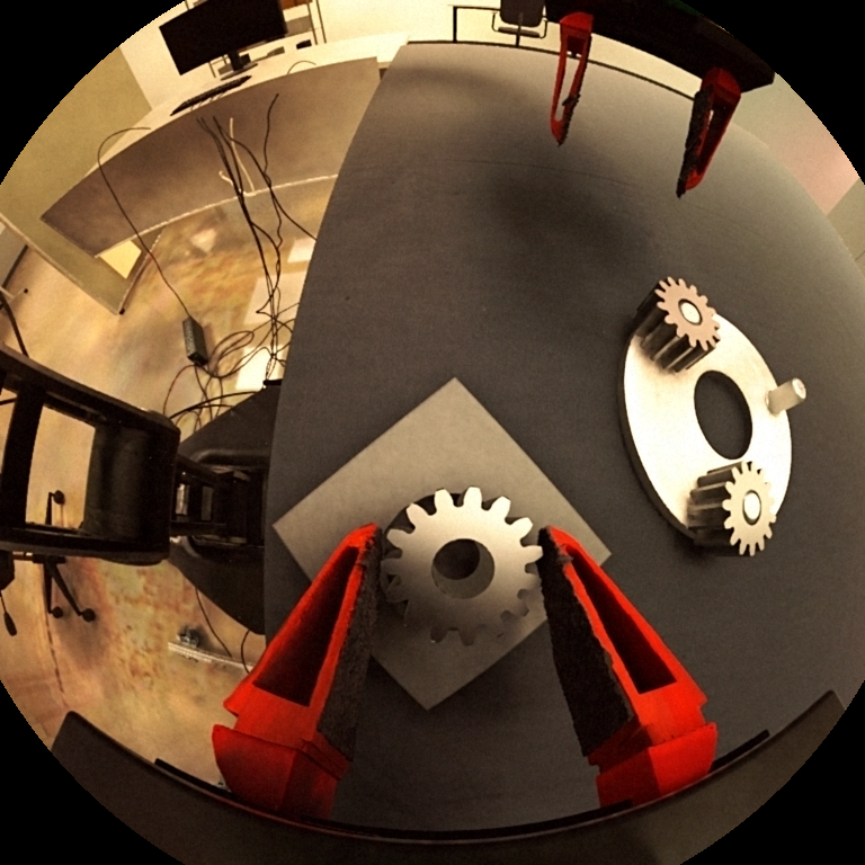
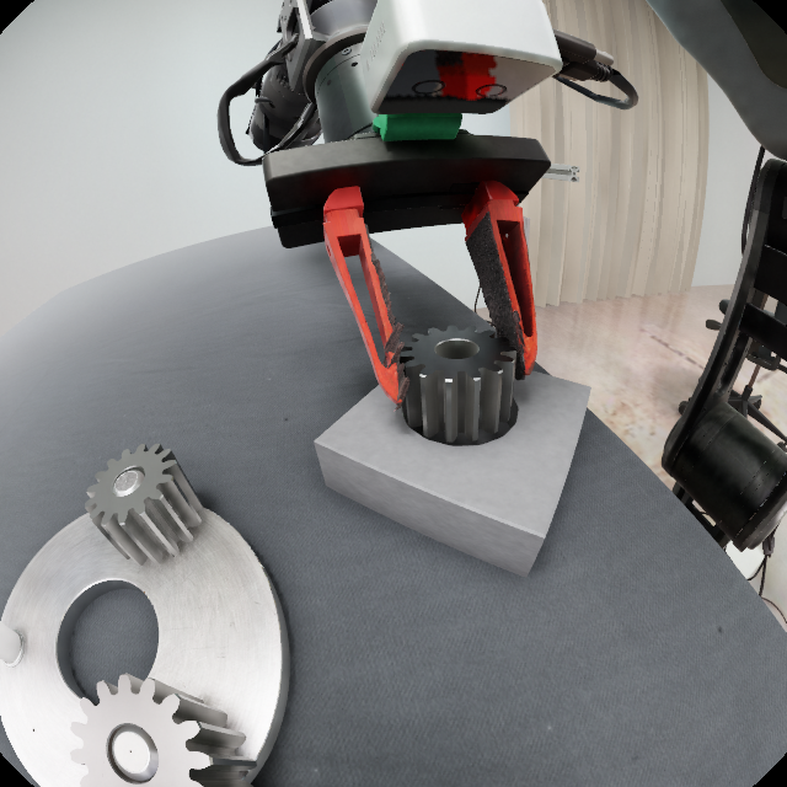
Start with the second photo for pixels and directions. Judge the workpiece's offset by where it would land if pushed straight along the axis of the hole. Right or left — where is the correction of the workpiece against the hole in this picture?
Right
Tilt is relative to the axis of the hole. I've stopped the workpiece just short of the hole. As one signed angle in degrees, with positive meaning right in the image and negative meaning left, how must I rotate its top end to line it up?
2°
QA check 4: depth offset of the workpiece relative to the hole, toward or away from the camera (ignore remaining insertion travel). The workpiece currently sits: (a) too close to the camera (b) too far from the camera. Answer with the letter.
a
